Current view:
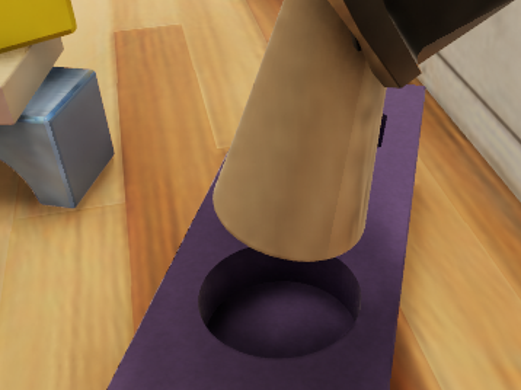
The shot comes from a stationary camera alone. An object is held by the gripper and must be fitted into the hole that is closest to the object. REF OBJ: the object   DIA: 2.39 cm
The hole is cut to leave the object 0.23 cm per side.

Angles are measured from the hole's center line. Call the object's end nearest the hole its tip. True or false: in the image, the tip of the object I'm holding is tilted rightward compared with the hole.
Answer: False
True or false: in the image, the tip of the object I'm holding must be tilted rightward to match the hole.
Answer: True
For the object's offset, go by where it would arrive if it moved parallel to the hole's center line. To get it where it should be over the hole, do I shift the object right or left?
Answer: left
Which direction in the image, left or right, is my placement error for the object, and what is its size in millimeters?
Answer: Right, 1.9 mm
